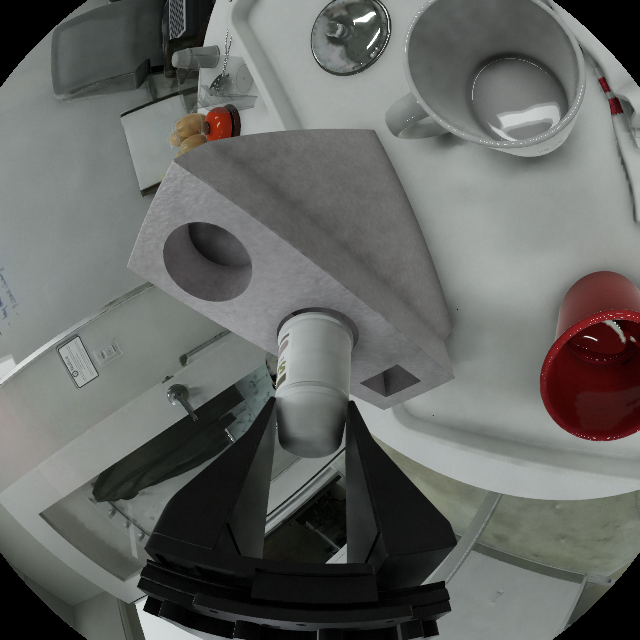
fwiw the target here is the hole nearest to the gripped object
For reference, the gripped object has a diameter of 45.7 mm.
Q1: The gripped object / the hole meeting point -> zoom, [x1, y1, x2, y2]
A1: [170, 250, 410, 490]
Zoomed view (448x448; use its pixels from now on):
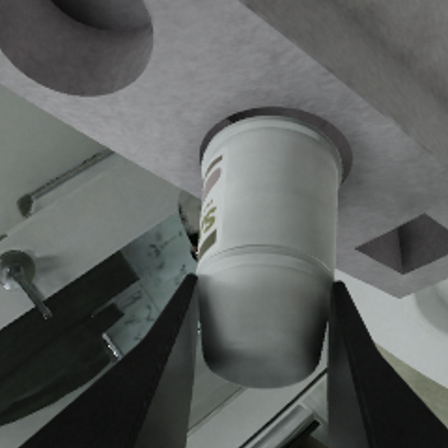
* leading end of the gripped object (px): [272, 170]
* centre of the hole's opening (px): [275, 162]
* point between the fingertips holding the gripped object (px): [268, 297]
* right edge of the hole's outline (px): [351, 165]
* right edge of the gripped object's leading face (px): [341, 173]
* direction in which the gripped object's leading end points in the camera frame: [0.02, -0.63, 0.78]
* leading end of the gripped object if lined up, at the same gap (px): [275, 170]
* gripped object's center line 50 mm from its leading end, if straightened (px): [265, 312]
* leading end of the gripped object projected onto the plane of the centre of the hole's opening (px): [272, 162]
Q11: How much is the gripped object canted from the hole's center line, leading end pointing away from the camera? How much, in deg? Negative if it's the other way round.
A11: 7
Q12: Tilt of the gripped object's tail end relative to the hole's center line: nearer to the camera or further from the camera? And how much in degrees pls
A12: nearer, 7°
